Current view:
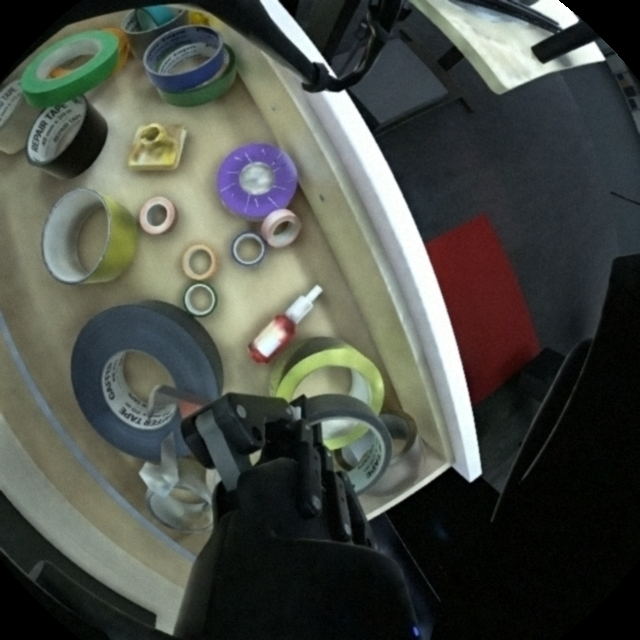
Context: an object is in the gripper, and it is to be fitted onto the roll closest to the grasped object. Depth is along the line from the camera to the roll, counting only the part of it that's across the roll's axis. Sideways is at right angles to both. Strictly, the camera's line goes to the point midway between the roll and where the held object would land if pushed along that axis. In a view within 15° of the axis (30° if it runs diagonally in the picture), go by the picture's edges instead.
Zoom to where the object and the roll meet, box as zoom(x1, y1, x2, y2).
zoom(190, 310, 410, 530)
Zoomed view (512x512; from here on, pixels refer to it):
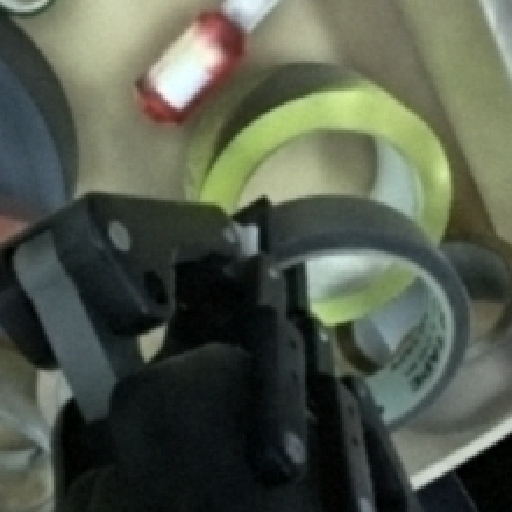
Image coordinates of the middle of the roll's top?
(330, 219)
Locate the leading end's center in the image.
(319, 313)
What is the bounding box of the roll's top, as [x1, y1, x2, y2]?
[194, 91, 452, 327]
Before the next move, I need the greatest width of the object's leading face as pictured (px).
266 px
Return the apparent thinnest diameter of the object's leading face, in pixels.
211 px
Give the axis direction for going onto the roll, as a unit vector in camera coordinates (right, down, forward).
[-0.23, -0.17, 0.96]
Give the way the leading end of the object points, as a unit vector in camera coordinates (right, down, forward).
[-0.15, -0.15, 0.98]
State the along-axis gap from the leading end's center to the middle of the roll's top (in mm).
44 mm
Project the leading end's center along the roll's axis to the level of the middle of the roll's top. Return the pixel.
(292, 253)
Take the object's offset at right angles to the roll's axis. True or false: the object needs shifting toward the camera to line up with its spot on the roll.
True
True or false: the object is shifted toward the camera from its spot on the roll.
False
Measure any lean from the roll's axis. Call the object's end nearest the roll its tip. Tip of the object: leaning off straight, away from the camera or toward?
Away
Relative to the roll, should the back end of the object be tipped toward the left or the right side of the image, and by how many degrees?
Toward the right side, 4 degrees
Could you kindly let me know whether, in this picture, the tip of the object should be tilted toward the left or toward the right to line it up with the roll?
The tip should be tilted toward the left.
